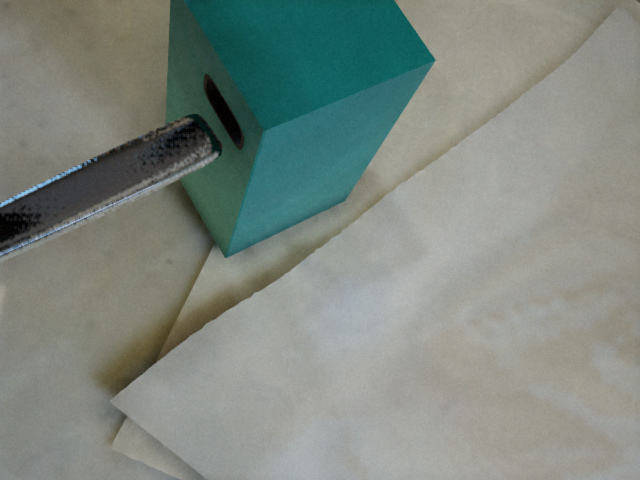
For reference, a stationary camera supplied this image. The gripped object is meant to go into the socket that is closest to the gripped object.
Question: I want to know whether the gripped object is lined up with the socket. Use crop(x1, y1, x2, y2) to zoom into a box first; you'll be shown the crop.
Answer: crop(50, 0, 370, 320)
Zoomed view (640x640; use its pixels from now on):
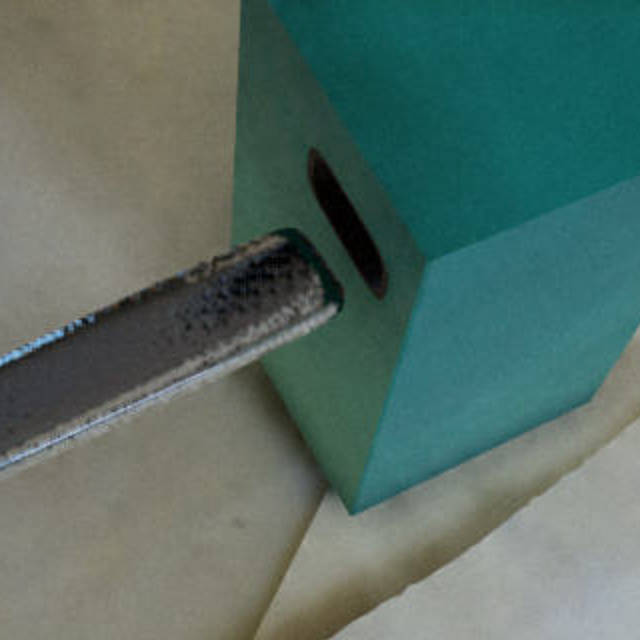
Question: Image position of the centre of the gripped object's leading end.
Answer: (325, 265)
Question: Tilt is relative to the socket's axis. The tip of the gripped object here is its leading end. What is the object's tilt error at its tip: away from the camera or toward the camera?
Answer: The tip is off by 3° away from the camera.
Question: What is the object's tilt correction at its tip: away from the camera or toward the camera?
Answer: The tip needs 3° toward the camera.
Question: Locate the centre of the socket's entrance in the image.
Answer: (346, 224)
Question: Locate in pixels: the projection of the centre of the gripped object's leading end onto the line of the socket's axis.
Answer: (314, 236)
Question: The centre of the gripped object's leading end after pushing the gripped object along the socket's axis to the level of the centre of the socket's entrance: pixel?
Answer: (357, 252)
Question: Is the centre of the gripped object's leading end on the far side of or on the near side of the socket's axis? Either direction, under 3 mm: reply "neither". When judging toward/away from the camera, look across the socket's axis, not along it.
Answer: neither
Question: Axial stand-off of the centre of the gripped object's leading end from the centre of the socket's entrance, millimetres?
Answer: 4.9 mm
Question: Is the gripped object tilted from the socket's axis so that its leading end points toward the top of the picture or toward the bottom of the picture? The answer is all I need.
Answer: up
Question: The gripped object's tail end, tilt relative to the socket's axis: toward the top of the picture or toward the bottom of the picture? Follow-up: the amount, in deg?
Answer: down, 3°
